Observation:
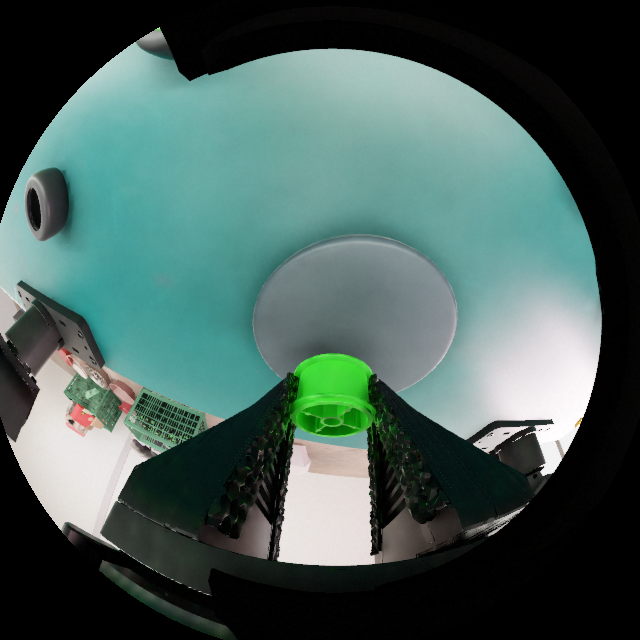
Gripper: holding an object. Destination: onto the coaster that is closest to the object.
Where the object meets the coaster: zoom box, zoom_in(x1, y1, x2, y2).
zoom_in(190, 170, 510, 490)
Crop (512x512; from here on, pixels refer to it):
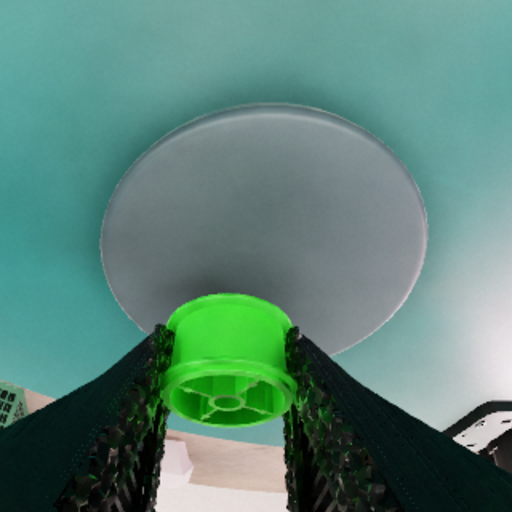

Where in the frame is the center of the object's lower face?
[229, 332]

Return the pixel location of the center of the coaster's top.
[268, 282]

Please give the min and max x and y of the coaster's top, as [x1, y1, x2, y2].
[136, 159, 396, 358]

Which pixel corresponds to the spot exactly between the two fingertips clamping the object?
[228, 346]

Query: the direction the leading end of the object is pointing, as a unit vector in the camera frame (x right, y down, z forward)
[0.07, -0.62, 0.78]

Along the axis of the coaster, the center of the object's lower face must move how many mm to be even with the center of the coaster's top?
15.8 mm

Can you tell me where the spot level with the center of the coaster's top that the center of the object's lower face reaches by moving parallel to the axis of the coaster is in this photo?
[230, 291]

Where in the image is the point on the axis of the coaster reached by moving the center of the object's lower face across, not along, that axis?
[271, 323]

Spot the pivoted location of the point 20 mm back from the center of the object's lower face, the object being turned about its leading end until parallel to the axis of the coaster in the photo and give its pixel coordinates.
[227, 396]

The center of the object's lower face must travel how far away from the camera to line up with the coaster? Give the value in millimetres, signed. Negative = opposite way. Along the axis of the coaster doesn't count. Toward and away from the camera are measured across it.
-3.2

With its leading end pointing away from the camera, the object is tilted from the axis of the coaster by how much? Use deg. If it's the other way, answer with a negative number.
-1
